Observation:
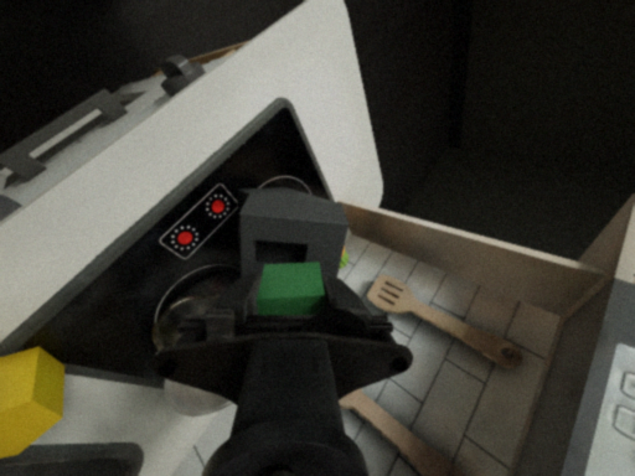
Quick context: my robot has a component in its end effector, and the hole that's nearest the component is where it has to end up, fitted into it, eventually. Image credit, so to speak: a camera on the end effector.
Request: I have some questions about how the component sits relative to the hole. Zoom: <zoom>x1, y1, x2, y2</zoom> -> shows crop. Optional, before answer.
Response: <zoom>210, 210, 360, 360</zoom>
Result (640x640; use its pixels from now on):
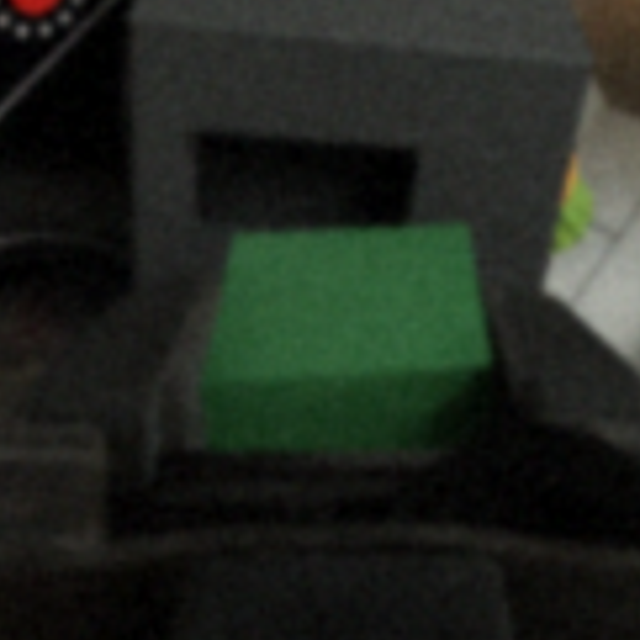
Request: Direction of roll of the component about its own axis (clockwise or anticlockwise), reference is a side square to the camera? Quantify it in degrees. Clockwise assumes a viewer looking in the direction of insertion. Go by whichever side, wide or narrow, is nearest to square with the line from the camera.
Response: 4° anticlockwise
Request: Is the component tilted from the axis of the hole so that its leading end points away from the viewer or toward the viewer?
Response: Away
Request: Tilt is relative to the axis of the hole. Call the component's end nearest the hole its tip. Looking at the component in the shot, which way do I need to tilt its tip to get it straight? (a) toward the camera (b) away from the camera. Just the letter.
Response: a
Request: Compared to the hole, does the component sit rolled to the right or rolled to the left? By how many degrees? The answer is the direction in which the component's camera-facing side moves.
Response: 8° left
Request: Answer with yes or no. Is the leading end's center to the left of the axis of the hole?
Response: No
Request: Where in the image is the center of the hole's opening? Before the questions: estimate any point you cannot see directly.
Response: (298, 210)
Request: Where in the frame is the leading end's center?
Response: (355, 297)
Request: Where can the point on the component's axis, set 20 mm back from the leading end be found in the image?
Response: (353, 373)
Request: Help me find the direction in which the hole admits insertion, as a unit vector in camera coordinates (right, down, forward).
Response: [-0.07, -0.49, 0.87]
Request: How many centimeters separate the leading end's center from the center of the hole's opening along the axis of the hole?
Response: 2.53 cm
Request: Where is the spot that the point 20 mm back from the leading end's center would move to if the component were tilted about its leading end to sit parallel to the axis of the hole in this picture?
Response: (352, 383)
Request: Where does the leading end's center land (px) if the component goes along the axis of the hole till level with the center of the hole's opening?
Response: (358, 210)
